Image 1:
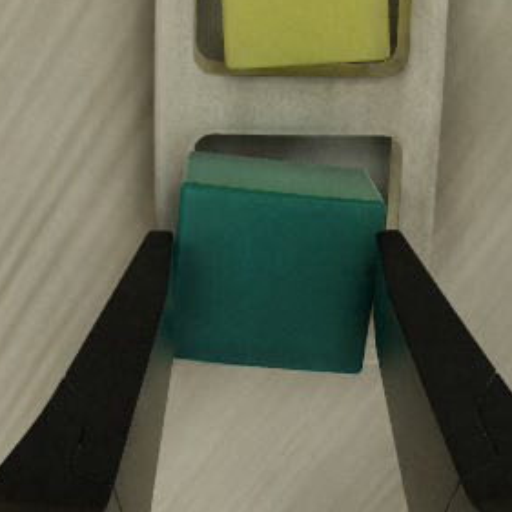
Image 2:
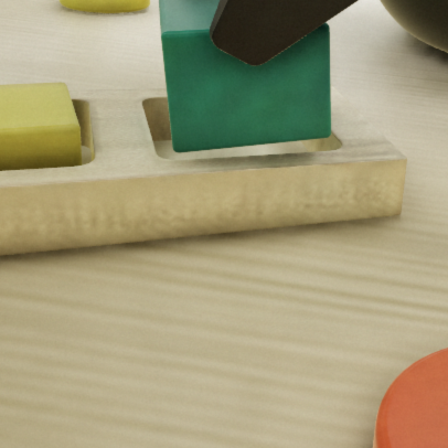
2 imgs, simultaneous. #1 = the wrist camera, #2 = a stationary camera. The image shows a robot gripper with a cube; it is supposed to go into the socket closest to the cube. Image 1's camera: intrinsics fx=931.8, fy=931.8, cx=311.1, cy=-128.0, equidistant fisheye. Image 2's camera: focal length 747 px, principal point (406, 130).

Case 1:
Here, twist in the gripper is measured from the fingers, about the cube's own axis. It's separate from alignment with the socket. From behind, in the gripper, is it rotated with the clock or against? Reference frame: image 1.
with
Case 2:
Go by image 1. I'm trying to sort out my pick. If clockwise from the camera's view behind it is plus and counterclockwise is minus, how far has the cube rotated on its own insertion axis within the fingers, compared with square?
6°
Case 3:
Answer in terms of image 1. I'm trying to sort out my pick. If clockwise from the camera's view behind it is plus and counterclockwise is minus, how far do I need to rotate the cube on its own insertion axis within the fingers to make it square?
-6°
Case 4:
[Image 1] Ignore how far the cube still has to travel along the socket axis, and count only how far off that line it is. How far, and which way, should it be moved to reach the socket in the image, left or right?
5 mm right
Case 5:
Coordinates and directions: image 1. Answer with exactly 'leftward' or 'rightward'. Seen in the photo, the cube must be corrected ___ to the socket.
rightward
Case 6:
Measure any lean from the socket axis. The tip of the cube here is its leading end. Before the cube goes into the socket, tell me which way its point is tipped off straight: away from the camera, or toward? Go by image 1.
Away
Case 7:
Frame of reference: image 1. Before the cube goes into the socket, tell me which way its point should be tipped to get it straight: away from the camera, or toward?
Toward
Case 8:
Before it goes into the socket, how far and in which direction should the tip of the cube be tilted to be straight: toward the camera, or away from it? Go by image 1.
5° toward the camera
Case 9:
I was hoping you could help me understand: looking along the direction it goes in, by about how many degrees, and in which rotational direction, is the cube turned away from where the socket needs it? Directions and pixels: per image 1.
5° clockwise
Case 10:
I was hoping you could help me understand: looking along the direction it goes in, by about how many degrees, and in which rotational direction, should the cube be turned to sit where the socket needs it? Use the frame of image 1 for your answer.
5° counterclockwise
